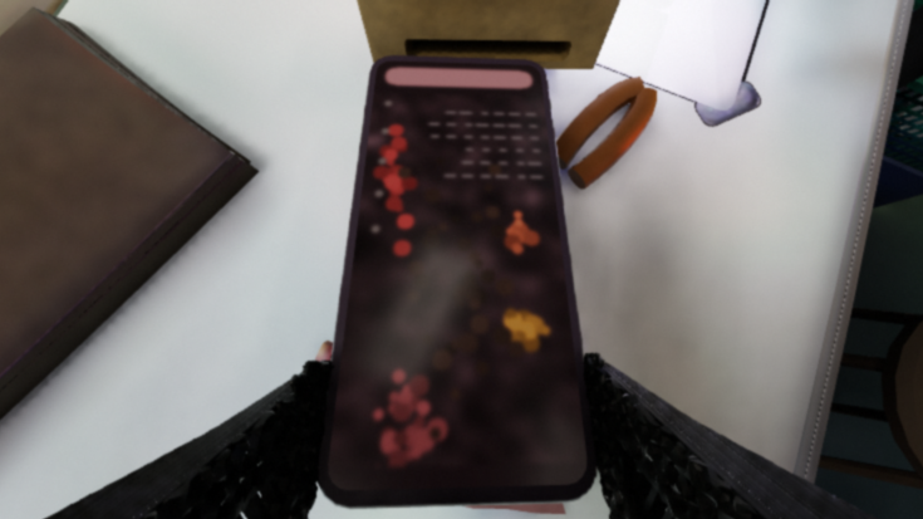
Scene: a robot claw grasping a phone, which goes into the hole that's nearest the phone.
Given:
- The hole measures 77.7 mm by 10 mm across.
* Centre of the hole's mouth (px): (488, 50)
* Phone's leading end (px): (459, 64)
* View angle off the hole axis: 36°
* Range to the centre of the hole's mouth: 18.7 cm
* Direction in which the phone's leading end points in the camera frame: [-0.01, -0.94, 0.35]
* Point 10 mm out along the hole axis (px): (488, 66)
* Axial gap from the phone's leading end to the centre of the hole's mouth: 15.0 mm
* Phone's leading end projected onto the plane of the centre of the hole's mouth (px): (459, 40)
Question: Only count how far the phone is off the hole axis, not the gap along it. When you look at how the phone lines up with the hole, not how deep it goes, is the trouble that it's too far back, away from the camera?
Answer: No
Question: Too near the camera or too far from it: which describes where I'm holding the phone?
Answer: Too near the camera.
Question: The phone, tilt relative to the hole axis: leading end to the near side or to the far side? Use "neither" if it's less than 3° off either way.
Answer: neither
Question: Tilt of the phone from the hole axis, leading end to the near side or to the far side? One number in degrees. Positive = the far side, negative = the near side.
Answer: 0
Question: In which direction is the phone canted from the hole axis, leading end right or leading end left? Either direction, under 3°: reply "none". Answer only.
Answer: none
